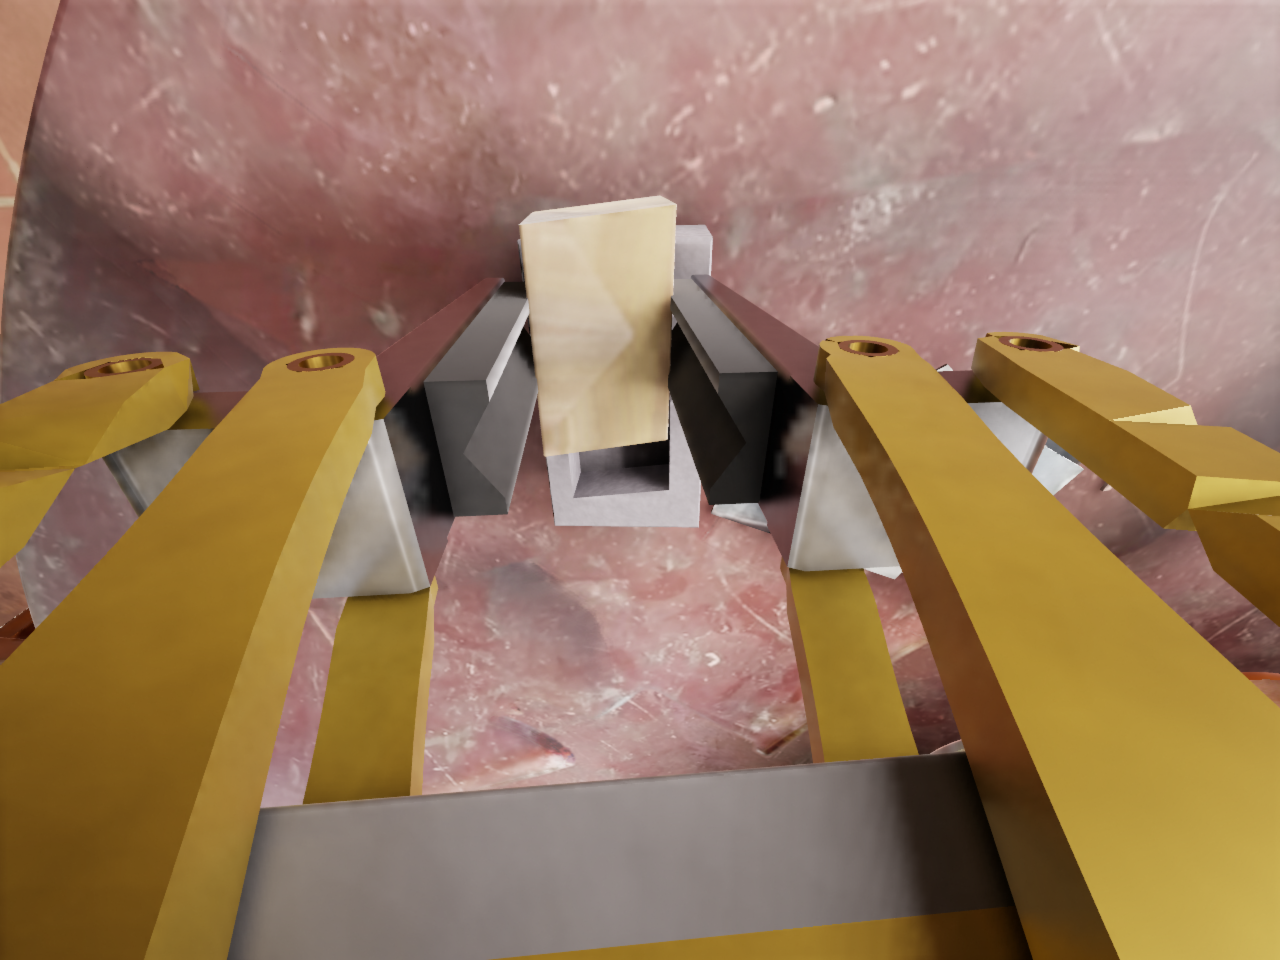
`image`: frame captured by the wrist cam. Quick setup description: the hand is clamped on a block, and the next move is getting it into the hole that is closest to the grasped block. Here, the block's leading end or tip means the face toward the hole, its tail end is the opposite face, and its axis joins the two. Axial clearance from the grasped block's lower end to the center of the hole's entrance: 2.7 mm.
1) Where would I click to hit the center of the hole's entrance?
(617, 421)
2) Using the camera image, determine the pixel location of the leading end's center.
(600, 312)
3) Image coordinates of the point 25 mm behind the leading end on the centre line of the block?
(602, 340)
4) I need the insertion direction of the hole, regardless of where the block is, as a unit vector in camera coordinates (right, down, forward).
[0.05, -0.52, 0.85]
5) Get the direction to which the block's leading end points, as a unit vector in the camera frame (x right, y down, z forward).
[-0.08, -0.53, 0.85]
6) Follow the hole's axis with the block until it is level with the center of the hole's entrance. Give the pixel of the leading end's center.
(601, 309)
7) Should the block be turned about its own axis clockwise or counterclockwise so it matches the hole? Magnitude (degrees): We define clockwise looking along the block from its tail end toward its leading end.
counterclockwise, 1°
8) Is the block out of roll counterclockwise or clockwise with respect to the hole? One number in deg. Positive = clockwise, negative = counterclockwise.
+1
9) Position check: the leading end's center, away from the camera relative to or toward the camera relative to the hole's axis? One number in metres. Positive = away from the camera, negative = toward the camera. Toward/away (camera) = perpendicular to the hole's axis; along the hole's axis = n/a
-0.0297
